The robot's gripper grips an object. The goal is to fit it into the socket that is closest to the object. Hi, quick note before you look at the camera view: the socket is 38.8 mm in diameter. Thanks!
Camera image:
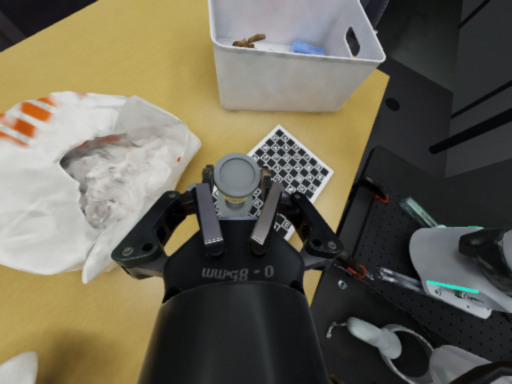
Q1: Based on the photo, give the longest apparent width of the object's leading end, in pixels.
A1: 27 px

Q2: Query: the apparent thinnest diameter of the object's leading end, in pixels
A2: 25 px

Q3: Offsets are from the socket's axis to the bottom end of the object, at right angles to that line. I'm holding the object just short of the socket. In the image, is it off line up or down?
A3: down

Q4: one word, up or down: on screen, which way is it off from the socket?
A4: down

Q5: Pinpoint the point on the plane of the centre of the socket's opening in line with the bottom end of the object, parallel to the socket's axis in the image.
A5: x=233, y=206

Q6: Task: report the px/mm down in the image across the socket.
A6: 0.5

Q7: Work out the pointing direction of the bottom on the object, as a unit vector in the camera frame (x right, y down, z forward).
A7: [-0.14, 0.30, 0.94]

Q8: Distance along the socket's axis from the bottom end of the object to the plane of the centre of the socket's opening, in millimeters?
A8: Hard to tell when looking along the axis: roughly 92 to 125 mm. A side view would help.

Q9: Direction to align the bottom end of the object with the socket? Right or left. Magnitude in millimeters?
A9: right, 2.8 mm

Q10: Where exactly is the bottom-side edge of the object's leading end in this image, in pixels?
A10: x=235, y=203

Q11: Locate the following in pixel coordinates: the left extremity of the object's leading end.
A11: x=222, y=189

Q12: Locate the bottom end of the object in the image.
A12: x=236, y=190

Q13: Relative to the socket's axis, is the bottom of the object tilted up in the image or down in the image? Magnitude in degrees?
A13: 0°

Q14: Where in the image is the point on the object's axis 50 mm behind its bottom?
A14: x=237, y=175
